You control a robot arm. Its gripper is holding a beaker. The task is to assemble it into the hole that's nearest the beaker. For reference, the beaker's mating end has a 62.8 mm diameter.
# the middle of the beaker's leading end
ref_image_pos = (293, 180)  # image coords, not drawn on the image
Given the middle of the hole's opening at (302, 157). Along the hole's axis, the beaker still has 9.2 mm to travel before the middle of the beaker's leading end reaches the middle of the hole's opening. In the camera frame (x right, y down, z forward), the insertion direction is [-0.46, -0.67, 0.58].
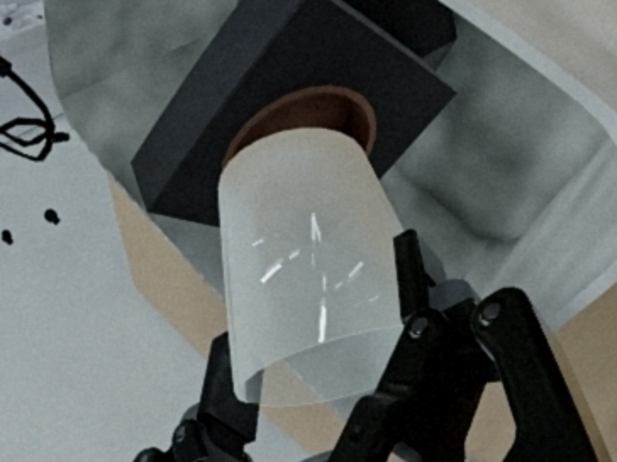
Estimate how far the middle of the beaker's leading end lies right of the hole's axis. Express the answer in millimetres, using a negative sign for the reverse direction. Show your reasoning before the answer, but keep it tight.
Leading end at (293, 180), hole at (302, 157)
Gap along the axis ≈ 9.2 mm
Pushed straight in, it lands at (284, 165)
Its miss has a component of 19.3 px left
Scale that way ≈ 2.44 px/mm
Offset = 19.3 / 2.44 = 7.9 mm
Final answer: -7.9
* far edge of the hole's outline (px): (325, 195)
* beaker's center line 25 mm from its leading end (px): (307, 232)
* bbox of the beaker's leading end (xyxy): [218, 127, 366, 223]
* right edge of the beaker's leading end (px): (363, 151)
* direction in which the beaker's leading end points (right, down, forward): [-0.25, -0.79, 0.56]
